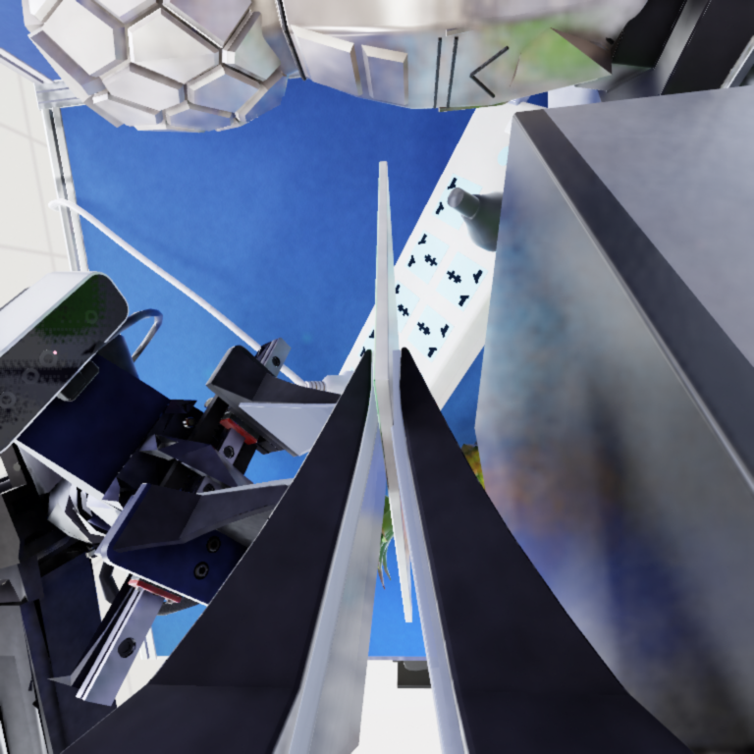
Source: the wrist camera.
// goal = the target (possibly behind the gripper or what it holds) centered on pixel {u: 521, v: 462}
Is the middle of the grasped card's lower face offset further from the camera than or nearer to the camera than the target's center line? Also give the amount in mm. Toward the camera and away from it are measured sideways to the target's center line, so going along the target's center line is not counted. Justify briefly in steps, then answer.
Leading end at [400, 404], target at [521, 462]
Gap along the axis ≈ 35.8 mm
Pushed straight on, it lands at [511, 399]
Its miss has a component of 3.9 px further from the camera
Scale that way ≈ 0.76 px/mm
Offset = 3.9 / 0.76 = 5.1 mm
=> Further, 5.1 mm
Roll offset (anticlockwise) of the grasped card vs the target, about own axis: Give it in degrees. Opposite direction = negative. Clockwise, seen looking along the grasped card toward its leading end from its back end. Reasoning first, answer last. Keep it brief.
Across its leading end, its midline runs from [397, 317] to [405, 551]
Matched to the target, that would run from [396, 311] to [406, 555]
So it's rolled about 3° anticlockwise
=> 3
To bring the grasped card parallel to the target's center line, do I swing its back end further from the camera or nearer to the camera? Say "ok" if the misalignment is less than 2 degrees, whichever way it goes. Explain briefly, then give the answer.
If it were straight, the grasped card would be seen about 92° from end-on
It's seen about 91° from end-on
Its back end leans 92 - 91 = 1° nearer to the camera, so its leading end points further from the camera
=> ok
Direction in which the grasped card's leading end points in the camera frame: [1.00, -0.05, -0.07]
